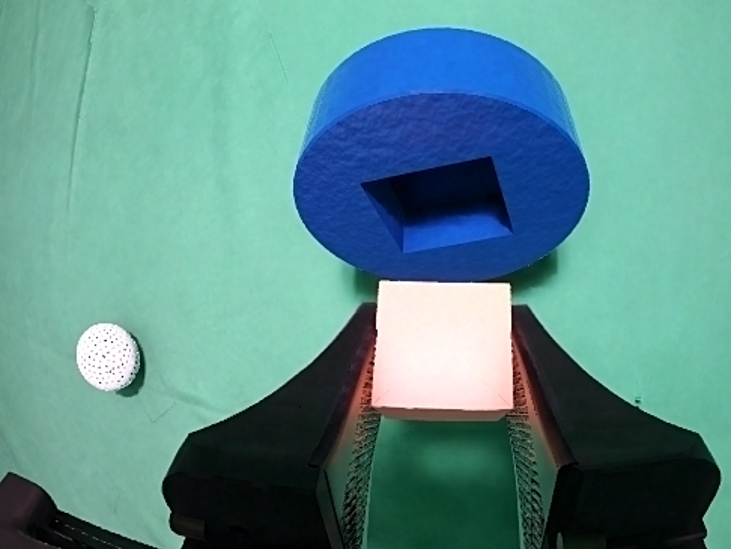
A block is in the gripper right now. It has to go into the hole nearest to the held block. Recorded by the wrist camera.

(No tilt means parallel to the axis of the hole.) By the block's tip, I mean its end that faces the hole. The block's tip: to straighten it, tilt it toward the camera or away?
Away, by 9°.
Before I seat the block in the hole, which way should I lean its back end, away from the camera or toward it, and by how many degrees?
Toward the camera, by 9 degrees.
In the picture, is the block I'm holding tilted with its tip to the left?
No
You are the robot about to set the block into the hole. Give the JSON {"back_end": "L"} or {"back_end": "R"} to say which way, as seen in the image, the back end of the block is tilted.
{"back_end": "L"}
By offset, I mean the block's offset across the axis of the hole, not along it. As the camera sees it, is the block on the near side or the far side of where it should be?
the far side
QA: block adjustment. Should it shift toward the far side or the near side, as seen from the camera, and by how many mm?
Near side, 3.3 mm
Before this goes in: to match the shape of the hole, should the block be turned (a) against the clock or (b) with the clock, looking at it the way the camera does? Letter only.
a
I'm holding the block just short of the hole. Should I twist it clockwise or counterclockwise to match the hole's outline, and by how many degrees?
Counterclockwise, 16 degrees.
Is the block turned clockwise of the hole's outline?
Yes.
